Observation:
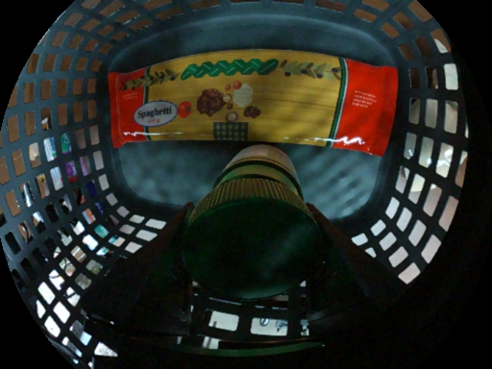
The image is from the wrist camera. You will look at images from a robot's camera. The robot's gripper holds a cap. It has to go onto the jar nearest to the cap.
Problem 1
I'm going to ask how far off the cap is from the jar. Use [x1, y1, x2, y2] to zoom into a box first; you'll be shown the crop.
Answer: [130, 110, 340, 320]
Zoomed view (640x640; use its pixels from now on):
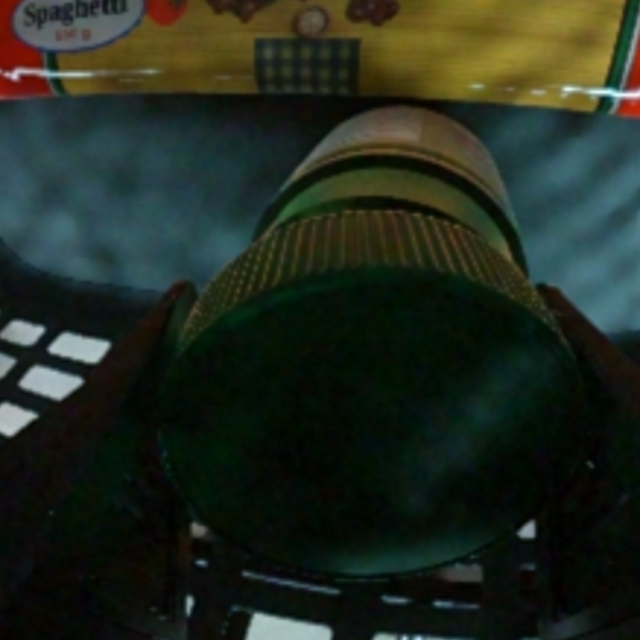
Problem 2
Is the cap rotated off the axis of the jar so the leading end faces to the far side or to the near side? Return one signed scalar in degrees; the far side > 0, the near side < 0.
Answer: 4
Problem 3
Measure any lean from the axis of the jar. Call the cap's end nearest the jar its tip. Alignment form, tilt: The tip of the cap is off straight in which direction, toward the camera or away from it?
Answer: The tip is off straight by 4° away from the camera.
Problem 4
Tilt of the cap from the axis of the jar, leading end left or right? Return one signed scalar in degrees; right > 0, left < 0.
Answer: -10
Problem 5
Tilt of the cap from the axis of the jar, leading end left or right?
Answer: left
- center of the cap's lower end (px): (368, 389)
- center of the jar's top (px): (376, 337)
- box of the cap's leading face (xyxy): [181, 210, 550, 507]
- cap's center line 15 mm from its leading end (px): (373, 448)
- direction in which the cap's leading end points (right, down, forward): [-0.02, -0.36, 0.93]
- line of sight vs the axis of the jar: 35°
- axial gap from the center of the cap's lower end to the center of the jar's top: 15 mm
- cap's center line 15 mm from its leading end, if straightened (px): (356, 450)
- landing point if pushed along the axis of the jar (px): (378, 341)
